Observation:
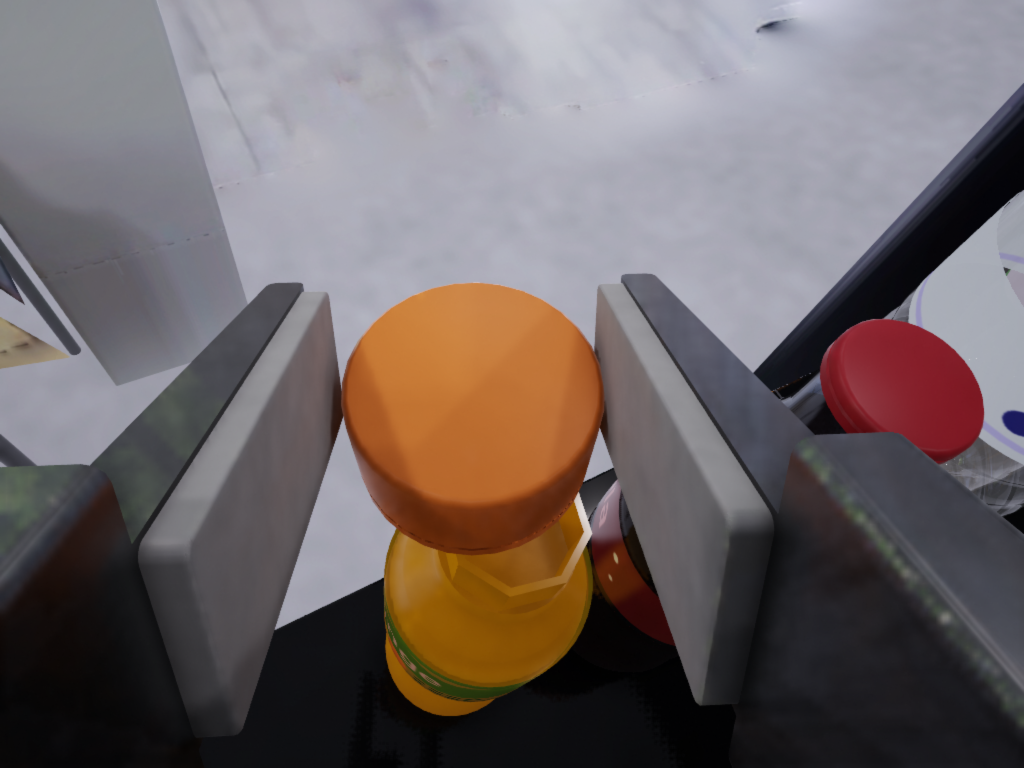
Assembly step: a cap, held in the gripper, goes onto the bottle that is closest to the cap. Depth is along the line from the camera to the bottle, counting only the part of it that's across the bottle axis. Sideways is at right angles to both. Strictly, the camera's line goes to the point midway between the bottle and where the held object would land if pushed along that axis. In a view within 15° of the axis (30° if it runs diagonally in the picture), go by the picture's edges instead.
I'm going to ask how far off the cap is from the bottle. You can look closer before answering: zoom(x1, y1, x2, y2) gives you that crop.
zoom(250, 220, 740, 710)
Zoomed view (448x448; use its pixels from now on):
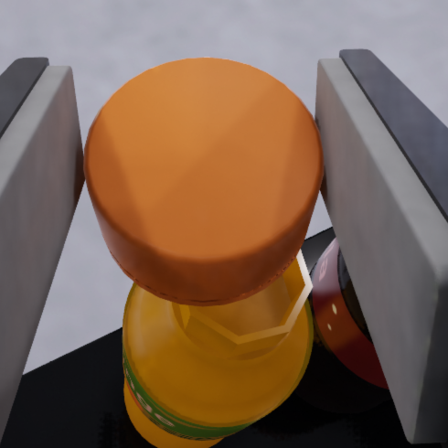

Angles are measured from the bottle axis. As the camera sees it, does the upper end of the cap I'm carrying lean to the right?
No

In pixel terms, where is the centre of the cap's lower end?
(205, 204)

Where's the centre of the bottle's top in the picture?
(246, 274)

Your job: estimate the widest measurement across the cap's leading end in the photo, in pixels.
208

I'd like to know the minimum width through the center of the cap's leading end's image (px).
187

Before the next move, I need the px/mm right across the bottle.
5.1

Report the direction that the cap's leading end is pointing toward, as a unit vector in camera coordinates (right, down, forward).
[-0.04, 0.51, 0.86]

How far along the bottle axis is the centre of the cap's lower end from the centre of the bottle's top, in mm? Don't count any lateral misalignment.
29 mm

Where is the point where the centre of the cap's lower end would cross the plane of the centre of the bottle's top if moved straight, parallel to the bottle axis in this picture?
(188, 265)

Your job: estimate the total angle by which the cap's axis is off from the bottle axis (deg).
7
